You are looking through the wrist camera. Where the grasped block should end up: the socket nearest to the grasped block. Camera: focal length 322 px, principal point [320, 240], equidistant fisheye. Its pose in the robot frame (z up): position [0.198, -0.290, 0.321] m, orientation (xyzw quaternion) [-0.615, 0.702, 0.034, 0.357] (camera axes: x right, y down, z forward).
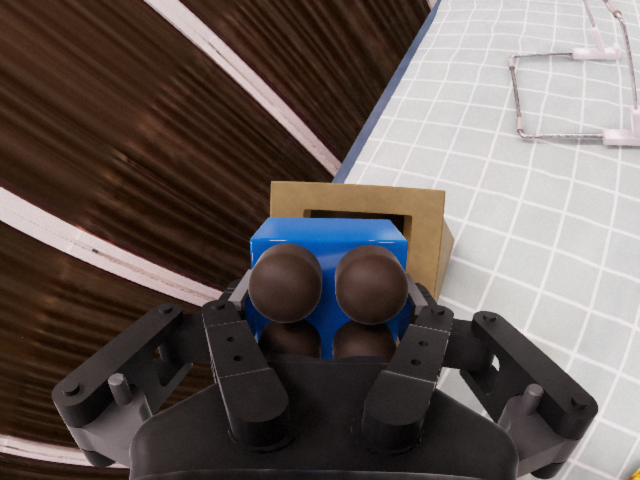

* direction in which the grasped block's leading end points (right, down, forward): [0.03, -0.28, 0.96]
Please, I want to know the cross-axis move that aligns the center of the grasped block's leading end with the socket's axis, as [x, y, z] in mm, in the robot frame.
[-0.7, -12.2, -6.3]
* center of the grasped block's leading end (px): [327, 276]
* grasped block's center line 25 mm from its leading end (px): [327, 297]
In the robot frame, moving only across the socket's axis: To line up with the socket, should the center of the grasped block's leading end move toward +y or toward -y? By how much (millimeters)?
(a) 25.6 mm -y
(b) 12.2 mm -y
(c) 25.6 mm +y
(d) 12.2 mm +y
b
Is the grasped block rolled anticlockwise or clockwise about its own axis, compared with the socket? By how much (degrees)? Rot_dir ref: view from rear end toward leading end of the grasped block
1° anticlockwise
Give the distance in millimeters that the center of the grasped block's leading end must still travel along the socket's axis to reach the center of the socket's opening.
Can't tell exactly from nearly end-on: probably 14 to 34 mm. A side view would settle it.
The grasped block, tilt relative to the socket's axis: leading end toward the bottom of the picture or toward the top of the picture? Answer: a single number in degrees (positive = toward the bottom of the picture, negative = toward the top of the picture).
-6
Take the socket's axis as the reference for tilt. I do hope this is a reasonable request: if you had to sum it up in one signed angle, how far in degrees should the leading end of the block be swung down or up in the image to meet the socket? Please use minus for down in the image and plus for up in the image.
-6°
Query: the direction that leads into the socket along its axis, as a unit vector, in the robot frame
[0.60, 0.34, -0.72]
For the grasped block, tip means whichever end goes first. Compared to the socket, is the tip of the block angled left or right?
Left.
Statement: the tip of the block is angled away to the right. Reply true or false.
false
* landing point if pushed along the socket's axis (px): [331, 265]
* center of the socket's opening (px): [354, 265]
